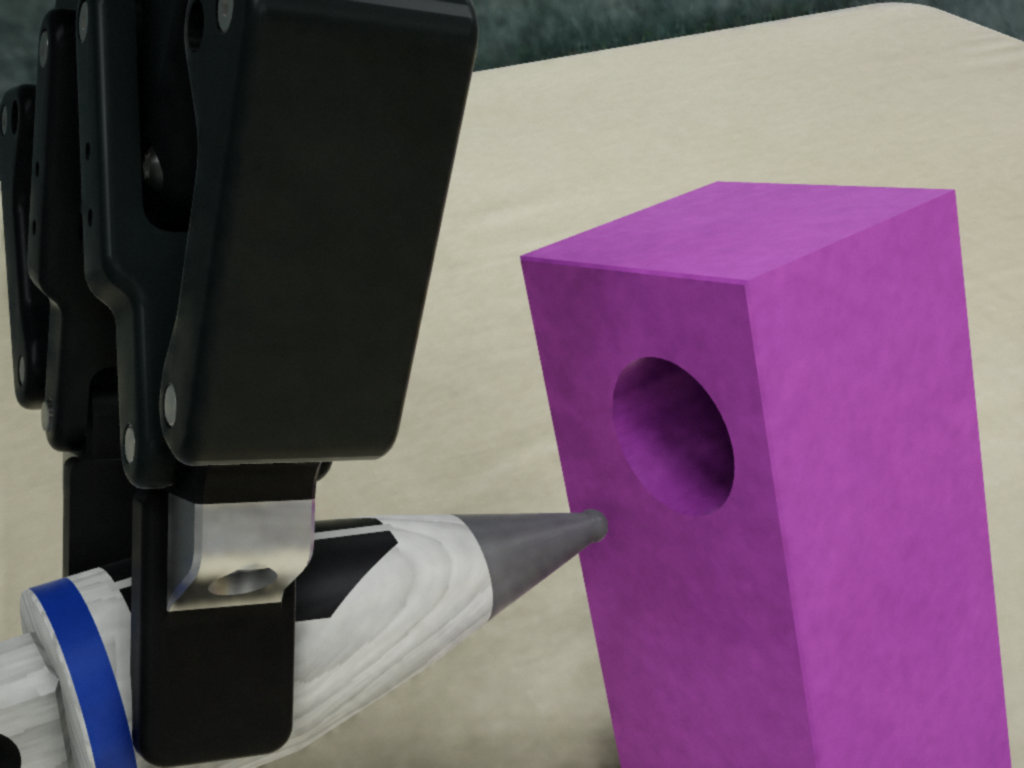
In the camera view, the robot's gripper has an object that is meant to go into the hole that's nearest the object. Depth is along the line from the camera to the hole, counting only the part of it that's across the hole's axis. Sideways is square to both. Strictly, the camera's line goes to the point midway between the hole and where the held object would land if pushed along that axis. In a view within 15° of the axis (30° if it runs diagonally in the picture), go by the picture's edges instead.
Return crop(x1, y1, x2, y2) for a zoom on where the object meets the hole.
crop(260, 168, 860, 768)
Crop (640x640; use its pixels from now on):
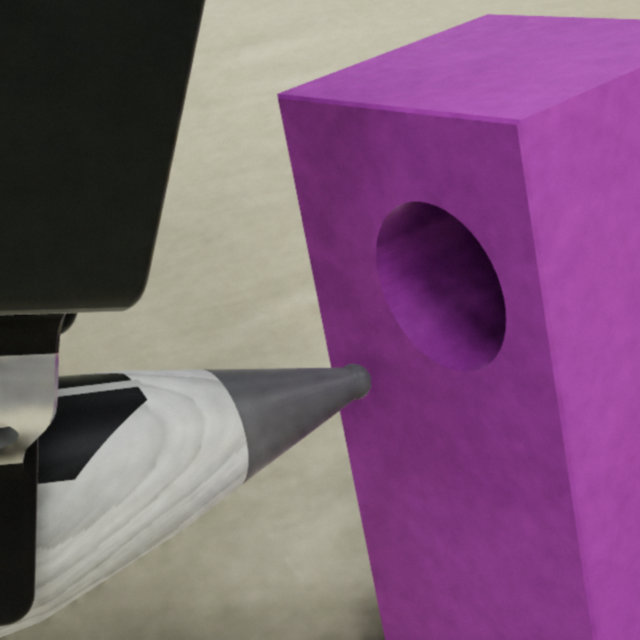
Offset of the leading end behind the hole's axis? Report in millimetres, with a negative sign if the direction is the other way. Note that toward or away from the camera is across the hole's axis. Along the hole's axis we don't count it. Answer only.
13.3
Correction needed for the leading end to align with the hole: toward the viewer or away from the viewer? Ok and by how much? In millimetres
Toward, 13.3 mm
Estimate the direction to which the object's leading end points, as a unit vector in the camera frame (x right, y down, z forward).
[0.85, -0.24, 0.47]
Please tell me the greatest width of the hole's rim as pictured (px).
182 px
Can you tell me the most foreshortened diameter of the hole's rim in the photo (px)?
111 px
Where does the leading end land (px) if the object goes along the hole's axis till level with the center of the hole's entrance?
(417, 350)
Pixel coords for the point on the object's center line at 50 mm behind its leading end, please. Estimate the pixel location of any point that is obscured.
(95, 470)
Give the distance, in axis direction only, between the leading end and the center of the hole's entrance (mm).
11.4 mm
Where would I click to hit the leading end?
(368, 376)
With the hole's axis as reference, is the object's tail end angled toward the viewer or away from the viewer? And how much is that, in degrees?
Away, 4°
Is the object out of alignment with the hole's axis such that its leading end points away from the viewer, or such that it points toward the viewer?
Toward
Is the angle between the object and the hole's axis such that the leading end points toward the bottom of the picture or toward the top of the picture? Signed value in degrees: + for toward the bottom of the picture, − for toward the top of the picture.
8
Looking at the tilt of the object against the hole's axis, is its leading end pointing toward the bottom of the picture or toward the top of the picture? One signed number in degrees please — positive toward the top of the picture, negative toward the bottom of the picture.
-8
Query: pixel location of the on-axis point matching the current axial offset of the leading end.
(387, 313)
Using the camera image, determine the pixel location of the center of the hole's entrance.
(438, 287)
